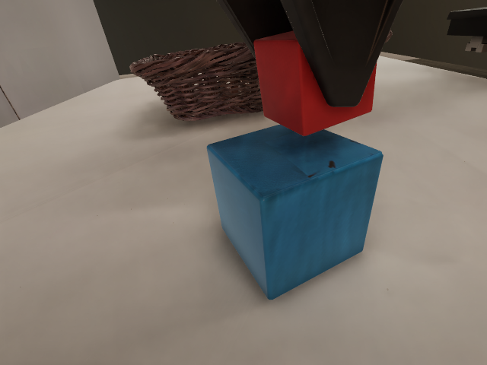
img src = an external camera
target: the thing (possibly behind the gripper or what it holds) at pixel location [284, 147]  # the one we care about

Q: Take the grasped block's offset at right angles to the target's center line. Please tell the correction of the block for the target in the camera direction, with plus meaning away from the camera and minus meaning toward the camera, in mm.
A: -9 mm
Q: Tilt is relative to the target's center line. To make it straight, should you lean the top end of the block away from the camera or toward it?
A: away
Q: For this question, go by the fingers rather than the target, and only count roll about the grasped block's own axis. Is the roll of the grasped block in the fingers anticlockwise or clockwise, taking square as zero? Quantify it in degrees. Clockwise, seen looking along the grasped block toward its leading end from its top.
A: 1° clockwise
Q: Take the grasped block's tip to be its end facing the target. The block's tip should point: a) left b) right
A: a
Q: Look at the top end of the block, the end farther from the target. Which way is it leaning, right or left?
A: Left
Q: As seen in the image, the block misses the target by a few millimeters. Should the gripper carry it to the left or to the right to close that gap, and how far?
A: To the left, 11 mm
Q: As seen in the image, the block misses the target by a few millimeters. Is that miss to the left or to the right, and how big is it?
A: To the right, 11 mm
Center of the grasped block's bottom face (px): (313, 114)
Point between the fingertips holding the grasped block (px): (314, 98)
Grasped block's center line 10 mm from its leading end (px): (313, 88)
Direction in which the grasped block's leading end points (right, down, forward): [0.17, 0.82, 0.55]
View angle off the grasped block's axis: 70°
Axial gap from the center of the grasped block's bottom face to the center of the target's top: 10 mm
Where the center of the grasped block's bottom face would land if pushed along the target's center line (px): (312, 137)
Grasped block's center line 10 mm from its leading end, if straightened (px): (315, 87)
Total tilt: 4°
